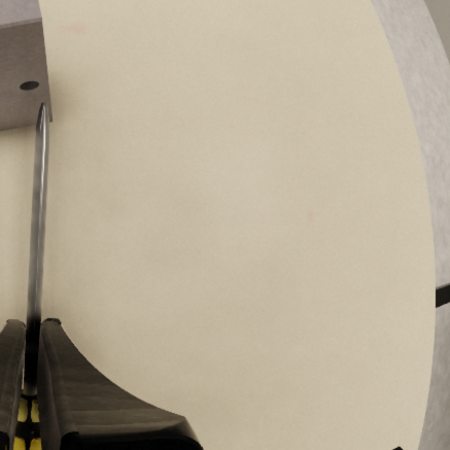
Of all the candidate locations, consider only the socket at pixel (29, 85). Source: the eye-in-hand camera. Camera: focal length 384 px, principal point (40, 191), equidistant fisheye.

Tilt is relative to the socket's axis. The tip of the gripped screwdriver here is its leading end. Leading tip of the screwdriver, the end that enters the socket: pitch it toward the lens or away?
Away
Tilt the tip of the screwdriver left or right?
Left
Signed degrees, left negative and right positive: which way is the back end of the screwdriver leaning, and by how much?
-12°
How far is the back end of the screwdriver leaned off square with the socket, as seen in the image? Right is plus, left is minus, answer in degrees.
-12°
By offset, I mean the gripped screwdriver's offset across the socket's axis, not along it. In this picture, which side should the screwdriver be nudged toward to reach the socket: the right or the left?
It should be nudged toward the left.
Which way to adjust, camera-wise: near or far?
Near.
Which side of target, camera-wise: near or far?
Far.
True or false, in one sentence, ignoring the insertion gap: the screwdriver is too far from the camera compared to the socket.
True, it is too far from the camera.
